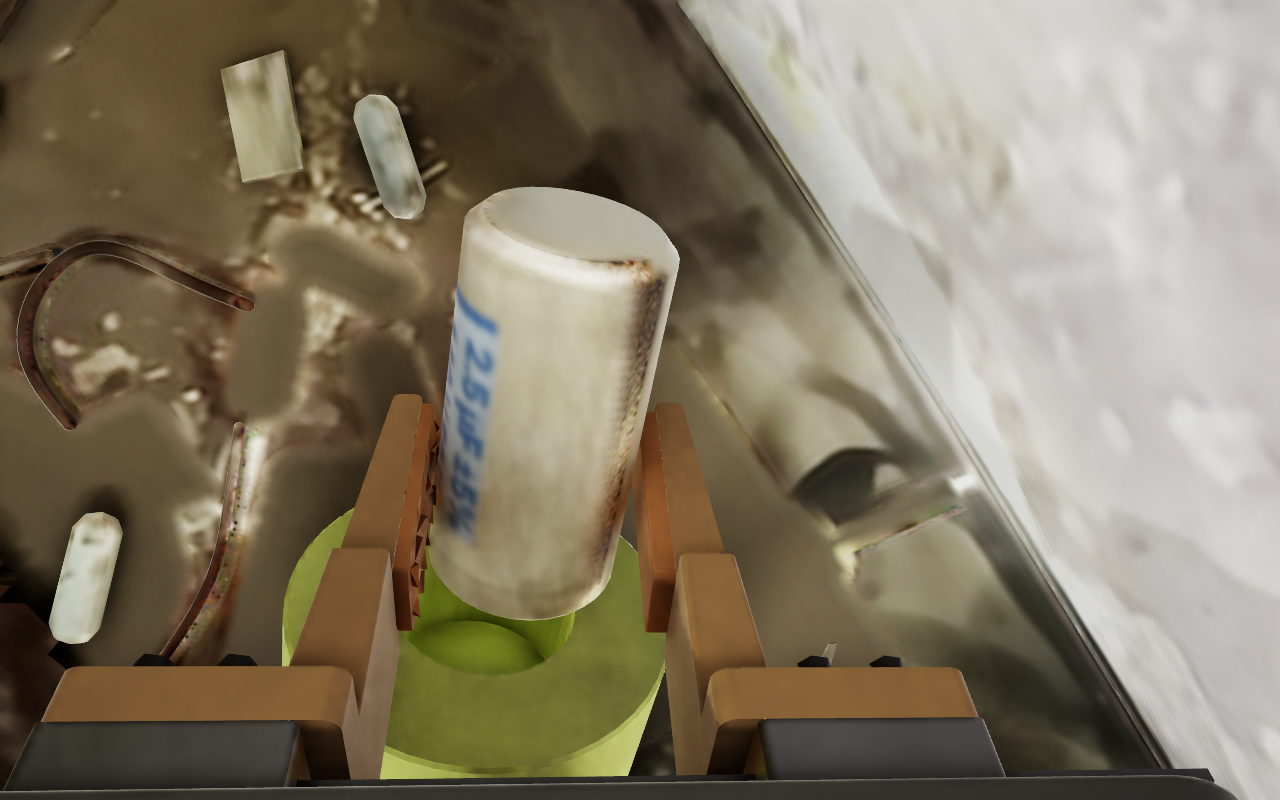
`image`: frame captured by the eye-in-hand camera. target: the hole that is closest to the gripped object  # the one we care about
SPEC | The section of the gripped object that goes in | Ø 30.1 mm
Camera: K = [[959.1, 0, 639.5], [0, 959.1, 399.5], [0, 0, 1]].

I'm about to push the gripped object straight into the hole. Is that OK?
Not yet. Swing the gripped object's back end 3 degrees toward the camera, pivoting on its leading end. Move the gripped object 4.4 mm left and 5.6 mm away from the camera. Then push it straight in.
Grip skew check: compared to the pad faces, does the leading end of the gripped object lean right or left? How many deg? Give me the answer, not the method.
Left, 7 degrees
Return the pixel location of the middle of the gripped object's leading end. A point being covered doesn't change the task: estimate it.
[520, 558]
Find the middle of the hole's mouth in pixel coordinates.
[486, 601]
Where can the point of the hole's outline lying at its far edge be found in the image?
[498, 540]
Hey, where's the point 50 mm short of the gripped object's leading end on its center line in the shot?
[573, 282]
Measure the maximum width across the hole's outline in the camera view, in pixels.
182 px
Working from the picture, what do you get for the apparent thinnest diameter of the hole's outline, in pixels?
134 px
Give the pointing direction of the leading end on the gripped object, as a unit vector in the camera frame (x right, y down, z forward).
[-0.21, 0.84, 0.50]
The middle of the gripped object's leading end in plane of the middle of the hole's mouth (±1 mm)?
No
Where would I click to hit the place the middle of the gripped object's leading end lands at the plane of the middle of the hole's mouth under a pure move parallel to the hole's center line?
[506, 629]
